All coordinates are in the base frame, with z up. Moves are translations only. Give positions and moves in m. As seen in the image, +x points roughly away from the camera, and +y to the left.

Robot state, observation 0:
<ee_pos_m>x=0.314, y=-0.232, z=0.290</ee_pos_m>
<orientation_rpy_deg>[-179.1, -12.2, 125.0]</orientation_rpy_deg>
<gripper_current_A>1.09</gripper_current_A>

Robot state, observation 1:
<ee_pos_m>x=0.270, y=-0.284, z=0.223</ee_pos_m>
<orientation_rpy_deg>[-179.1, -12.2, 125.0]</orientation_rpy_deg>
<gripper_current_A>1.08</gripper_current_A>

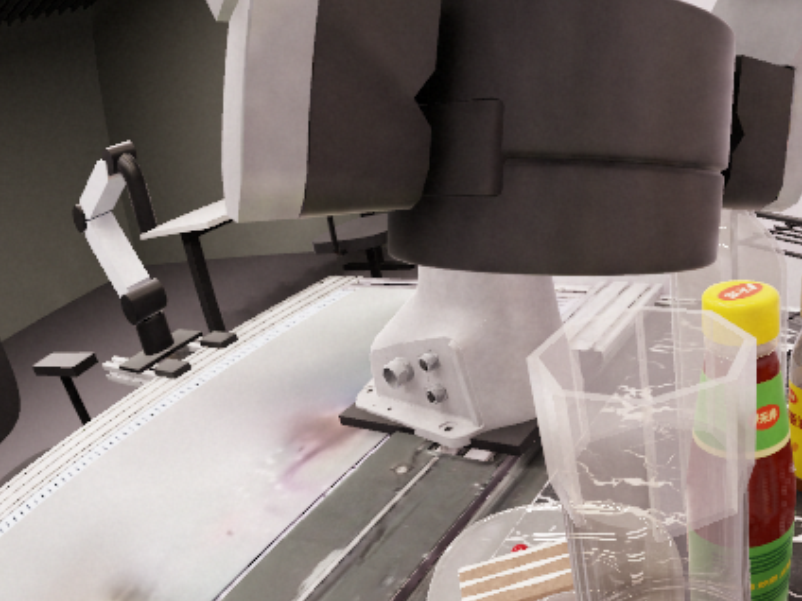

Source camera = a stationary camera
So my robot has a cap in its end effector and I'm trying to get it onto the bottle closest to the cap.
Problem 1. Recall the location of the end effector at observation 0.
x=0.314, y=-0.232, z=0.290
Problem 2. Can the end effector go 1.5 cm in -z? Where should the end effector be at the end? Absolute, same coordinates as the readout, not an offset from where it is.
x=0.270, y=-0.284, z=0.208
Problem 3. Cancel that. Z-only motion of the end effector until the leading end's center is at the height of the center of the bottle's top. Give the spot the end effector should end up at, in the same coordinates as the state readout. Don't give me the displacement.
x=0.270, y=-0.284, z=0.206
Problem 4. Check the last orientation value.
[-179.1, -12.2, 125.0]
